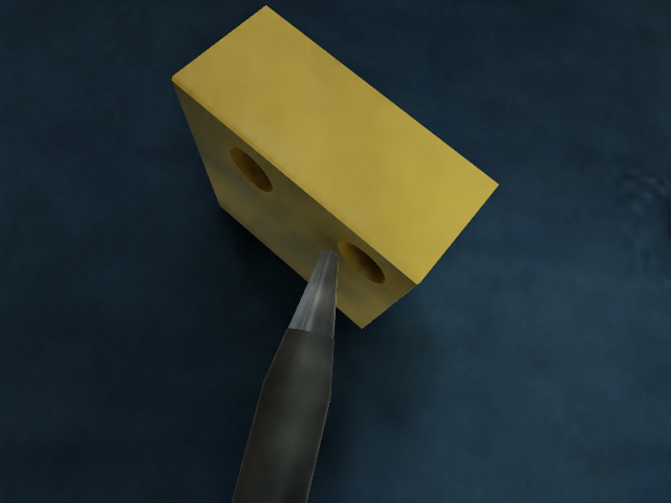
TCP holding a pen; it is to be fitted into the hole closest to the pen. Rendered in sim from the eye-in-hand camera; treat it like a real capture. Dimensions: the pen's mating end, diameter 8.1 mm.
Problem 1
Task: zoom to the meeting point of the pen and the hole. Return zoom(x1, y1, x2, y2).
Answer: zoom(130, 140, 410, 420)
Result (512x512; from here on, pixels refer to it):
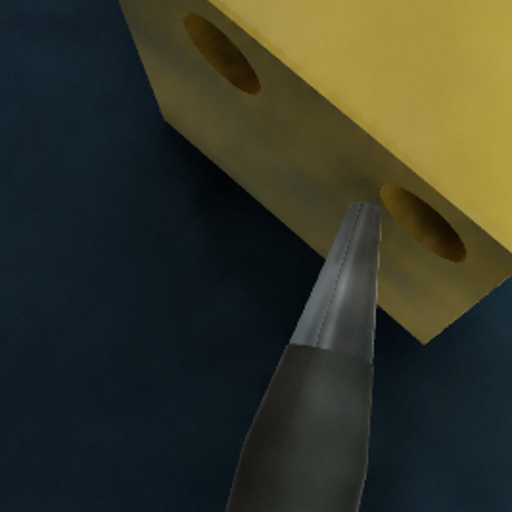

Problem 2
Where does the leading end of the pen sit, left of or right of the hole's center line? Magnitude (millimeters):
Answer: 4.5 mm left

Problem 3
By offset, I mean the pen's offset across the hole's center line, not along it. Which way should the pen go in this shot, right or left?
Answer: It should go right.

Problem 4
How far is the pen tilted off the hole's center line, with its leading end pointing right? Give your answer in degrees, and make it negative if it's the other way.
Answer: -27

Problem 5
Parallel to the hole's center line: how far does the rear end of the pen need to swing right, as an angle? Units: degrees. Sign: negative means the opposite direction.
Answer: -27

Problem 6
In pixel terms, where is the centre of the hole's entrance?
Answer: [422, 224]

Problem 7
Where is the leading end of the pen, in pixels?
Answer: [366, 207]

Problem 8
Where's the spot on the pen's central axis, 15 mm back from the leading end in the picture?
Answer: [324, 380]

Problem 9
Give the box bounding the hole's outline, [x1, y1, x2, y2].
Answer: [379, 184, 466, 262]

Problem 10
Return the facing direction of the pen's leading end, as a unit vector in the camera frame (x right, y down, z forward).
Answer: [0.22, -0.92, 0.32]

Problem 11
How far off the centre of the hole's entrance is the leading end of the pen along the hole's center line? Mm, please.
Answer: 2.0 mm

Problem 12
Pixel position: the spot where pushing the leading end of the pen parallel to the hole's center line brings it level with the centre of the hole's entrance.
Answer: [381, 191]

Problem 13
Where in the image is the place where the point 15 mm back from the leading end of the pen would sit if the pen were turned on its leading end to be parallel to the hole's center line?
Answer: [245, 339]
